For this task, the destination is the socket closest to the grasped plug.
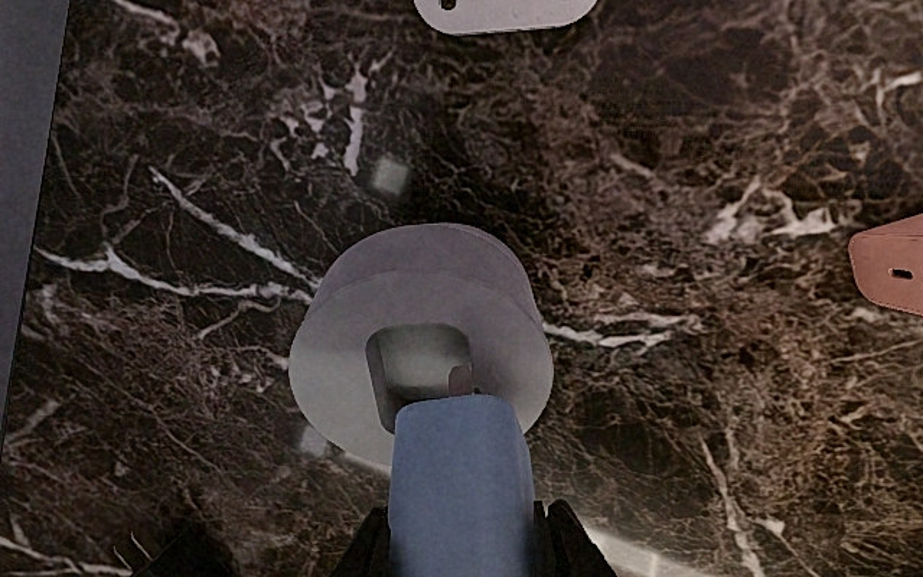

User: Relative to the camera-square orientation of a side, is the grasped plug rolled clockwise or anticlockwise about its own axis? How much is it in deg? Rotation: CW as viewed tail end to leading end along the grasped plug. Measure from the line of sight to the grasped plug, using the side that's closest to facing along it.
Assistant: 13° anticlockwise
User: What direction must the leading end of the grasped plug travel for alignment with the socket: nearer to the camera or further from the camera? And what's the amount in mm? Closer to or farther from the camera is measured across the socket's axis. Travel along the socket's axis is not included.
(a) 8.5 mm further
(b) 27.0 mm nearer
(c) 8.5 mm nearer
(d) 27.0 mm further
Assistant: a
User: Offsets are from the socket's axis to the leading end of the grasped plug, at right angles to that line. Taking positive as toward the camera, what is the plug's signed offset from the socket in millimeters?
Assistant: +8.5 mm
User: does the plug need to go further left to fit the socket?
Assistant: yes
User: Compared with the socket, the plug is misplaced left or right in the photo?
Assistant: Right
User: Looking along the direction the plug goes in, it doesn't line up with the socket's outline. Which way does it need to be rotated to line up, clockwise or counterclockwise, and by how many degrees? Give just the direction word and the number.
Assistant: clockwise 11
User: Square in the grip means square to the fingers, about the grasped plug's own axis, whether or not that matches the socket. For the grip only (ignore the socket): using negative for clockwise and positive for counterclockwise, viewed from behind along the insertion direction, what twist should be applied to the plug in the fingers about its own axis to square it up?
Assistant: -14°
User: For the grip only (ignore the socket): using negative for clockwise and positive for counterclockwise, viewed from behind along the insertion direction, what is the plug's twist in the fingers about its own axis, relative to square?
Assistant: 14°
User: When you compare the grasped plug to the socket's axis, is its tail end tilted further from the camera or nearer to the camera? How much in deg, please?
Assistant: 18° further
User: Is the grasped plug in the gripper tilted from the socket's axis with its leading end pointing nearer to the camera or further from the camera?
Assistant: Nearer
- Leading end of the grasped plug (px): (466, 378)
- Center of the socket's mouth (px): (422, 386)
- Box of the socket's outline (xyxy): [365, 323, 474, 438]
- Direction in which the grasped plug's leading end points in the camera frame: [-0.01, -0.76, 0.66]
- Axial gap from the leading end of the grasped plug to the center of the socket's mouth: 6.0 mm
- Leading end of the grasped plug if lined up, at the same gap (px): (421, 401)
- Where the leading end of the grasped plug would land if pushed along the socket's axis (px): (465, 363)
